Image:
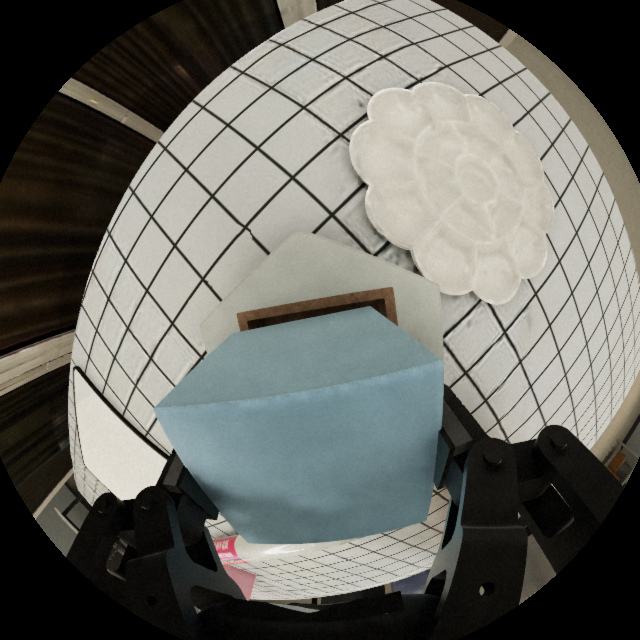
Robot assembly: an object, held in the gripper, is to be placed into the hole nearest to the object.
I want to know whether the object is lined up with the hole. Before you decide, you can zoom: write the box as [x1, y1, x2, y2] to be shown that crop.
[200, 260, 490, 550]
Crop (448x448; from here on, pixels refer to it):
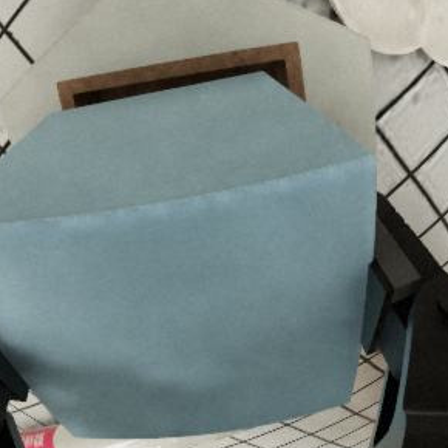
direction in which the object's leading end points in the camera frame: [-0.03, -0.22, 0.97]
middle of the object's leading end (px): (176, 190)
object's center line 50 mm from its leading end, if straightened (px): (156, 287)

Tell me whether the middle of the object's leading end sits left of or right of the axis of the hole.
left

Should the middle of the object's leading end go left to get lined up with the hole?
no
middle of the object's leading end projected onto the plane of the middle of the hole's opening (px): (177, 183)
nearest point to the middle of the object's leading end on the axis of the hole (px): (192, 185)

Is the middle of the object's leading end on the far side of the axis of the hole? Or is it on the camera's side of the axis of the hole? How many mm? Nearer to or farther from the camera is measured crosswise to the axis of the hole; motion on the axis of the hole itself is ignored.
far side, 3.0 mm

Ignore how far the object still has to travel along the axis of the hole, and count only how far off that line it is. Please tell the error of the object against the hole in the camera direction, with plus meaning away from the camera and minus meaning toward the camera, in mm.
+3.0 mm
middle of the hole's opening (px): (193, 177)
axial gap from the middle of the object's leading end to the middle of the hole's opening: 5.7 mm

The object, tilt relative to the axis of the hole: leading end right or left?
left

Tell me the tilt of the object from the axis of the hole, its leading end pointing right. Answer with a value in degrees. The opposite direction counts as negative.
-6
